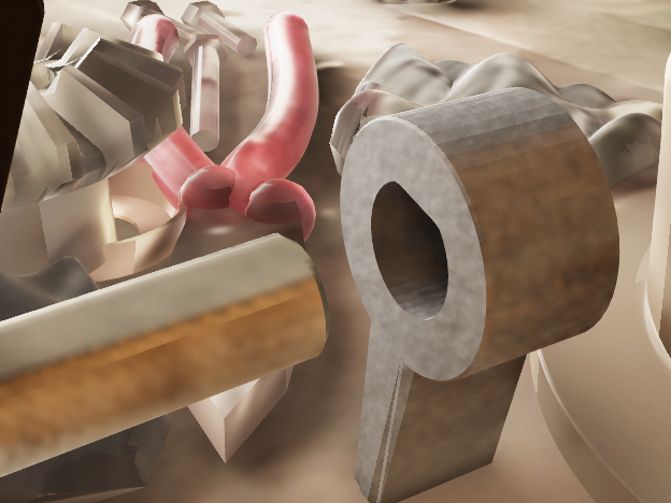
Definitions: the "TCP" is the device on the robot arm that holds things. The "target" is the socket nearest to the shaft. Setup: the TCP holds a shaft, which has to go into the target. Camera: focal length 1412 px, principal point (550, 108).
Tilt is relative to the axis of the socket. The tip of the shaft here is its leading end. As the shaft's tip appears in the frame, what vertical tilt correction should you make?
Tip tilted down

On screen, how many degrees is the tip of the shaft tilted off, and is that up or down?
2°, up

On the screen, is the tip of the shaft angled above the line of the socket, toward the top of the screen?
Yes

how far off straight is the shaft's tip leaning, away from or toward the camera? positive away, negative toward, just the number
-3°

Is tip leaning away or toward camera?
toward

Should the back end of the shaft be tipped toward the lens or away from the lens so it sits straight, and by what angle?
Toward the lens, 3°

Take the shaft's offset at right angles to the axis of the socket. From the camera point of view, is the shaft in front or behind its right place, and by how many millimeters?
Behind, 1.8 mm

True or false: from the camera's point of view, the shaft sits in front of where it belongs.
False

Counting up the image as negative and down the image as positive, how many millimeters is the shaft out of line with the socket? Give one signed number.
+1.5 mm

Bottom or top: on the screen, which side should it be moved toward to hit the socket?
top
